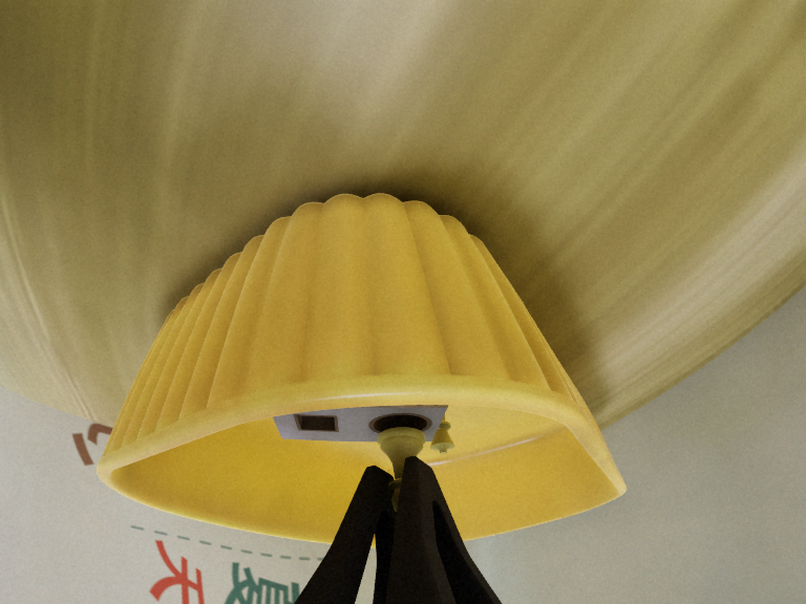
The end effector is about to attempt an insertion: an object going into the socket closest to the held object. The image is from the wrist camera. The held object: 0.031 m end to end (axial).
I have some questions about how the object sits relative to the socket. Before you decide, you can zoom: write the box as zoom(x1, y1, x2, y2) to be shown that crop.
zoom(320, 370, 440, 490)
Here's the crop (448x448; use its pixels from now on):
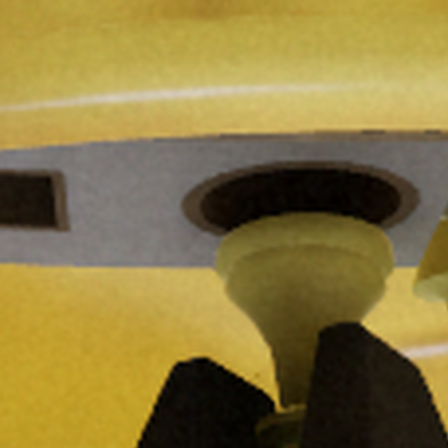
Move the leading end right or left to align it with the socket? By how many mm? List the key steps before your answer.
Leading end at (304, 250), socket at (300, 206)
Gap along the axis ≈ 2.9 mm
Pushed straight in, it lands at (302, 223)
Its miss has a component of 1.3 px right
Scale that way ≈ 10.56 px/mm
Offset = 1.3 / 10.56 = 0.1 mm
Answer: Left, 0.1 mm
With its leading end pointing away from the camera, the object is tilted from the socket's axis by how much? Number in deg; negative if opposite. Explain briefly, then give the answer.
If it were straight, the object would be seen about 69° from end-on
It's seen about 64° from end-on
Its back end leans 69 - 64 = 5° towards the camera, so its leading end points away from the camera
Answer: 5
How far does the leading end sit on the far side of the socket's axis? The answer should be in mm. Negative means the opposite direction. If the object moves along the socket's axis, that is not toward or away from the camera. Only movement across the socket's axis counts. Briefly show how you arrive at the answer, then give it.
Leading end at (304, 250), socket at (300, 206)
Gap along the axis ≈ 2.9 mm
Pushed straight in, it lands at (302, 223)
Its miss has a component of 17.0 px away from the camera
Scale that way ≈ 3.9 px/mm
Offset = 17.0 / 3.9 = 4.4 mm
Answer: 4.4
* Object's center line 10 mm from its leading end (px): (308, 345)
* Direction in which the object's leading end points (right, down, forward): [-0.05, -0.70, 0.72]
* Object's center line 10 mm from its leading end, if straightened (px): (308, 349)
